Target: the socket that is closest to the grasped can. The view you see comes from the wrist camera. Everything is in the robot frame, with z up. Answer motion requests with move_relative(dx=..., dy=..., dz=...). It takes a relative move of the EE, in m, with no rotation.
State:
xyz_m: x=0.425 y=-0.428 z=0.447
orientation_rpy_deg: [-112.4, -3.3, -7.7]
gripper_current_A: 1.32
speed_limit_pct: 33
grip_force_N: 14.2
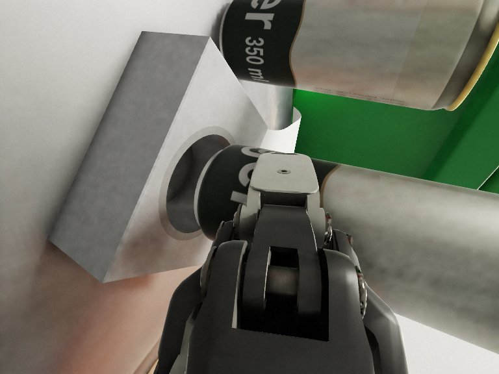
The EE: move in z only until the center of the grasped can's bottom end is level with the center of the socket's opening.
move_relative(dx=0.000, dy=0.000, dz=-0.007)

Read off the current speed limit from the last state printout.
33%
